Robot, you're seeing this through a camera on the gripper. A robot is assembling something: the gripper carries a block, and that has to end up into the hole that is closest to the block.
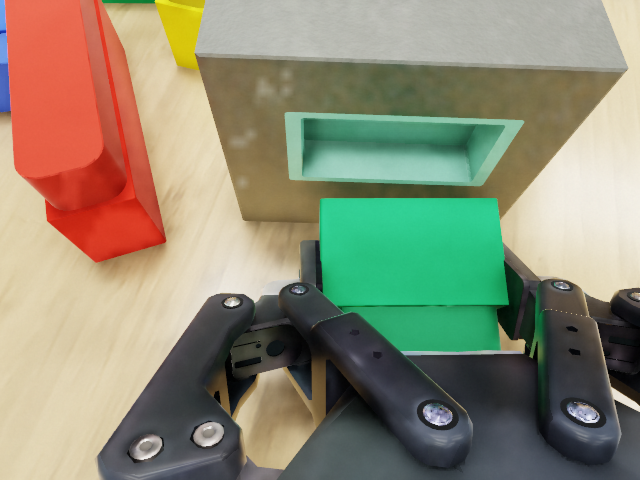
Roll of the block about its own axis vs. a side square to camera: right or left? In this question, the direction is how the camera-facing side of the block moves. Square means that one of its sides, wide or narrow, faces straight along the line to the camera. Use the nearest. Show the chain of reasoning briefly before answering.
Across its leading end, its midline runs from x=319, y=213 to x=481, y=212
Square to the camera, that would run from x=320, y=218 to x=486, y=206
So it's rolled about 12° right
Answer: right
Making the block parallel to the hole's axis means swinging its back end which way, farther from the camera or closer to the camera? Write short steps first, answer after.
If it were straight, the block would be seen about 61° from end-on
It's seen about 71° from end-on
Its back end leans 71 - 61 = 10° farther from the camera, so its leading end points closer to the camera
Answer: closer
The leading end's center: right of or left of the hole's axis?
right
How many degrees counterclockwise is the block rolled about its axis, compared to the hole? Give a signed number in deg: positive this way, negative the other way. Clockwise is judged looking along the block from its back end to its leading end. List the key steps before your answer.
Across its leading end, its midline runs from x=319, y=213 to x=481, y=212
Matched to the hole, that would run from x=319, y=212 to x=481, y=212
So it's rolled about 1° counterclockwise
Answer: 1
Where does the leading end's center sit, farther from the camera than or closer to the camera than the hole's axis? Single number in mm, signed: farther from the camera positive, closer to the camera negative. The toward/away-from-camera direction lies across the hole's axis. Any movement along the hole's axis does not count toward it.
26.0
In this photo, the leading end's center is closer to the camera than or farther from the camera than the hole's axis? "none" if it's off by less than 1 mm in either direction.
farther
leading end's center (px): x=400, y=212
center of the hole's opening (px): x=394, y=153
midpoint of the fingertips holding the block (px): x=397, y=258
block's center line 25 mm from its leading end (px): x=404, y=276
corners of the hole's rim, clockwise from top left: x=300, y=117, x=506, y=125, x=471, y=182, x=302, y=176
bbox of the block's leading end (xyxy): [319, 197, 498, 225]
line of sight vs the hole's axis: 53°
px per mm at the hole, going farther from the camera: 1.8
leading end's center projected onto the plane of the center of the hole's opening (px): x=399, y=192
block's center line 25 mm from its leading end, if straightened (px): x=404, y=273
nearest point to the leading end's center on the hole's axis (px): x=395, y=175
